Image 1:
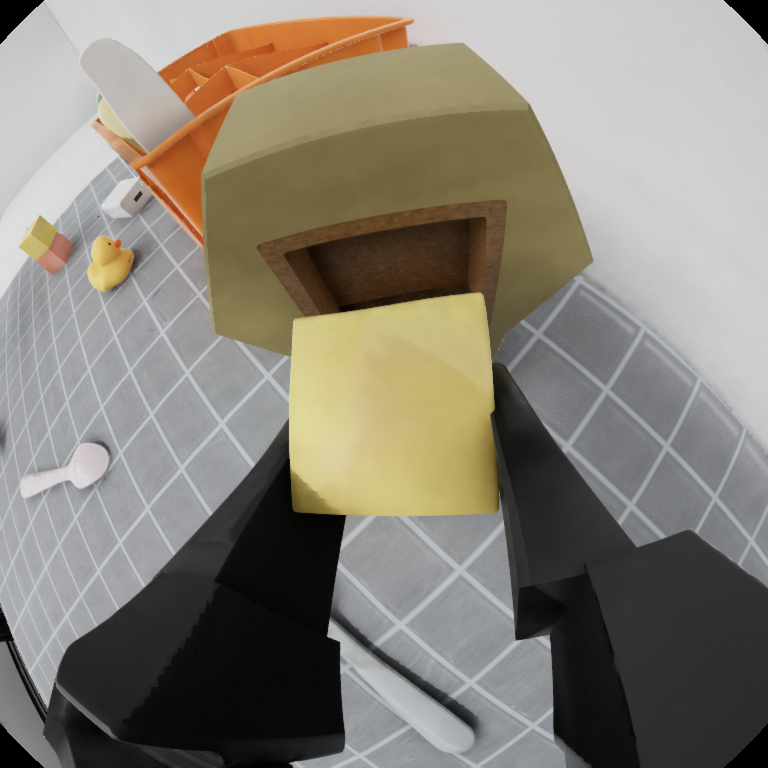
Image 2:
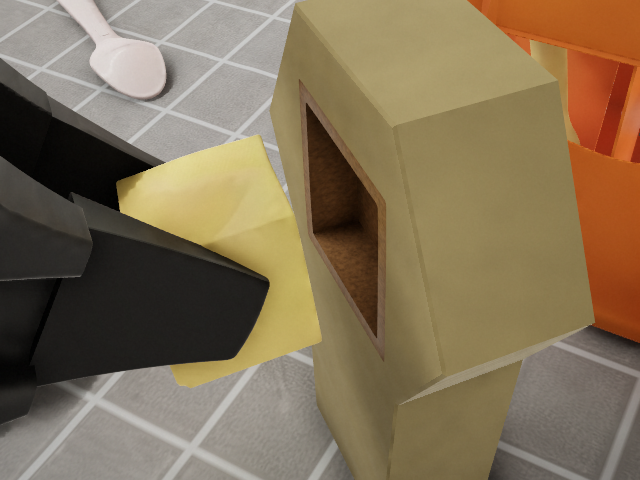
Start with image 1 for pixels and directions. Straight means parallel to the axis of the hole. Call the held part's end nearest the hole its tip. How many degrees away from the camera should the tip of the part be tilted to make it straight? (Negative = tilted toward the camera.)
8°

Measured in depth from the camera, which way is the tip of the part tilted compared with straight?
Toward the camera

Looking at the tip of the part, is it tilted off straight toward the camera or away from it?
Toward

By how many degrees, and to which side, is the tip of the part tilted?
6° to the right

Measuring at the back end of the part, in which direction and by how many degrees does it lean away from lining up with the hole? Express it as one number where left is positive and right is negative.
+6°

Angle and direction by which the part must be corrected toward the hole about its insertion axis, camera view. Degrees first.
7° clockwise

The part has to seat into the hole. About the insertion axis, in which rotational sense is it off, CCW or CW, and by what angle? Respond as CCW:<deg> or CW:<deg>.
CCW:7
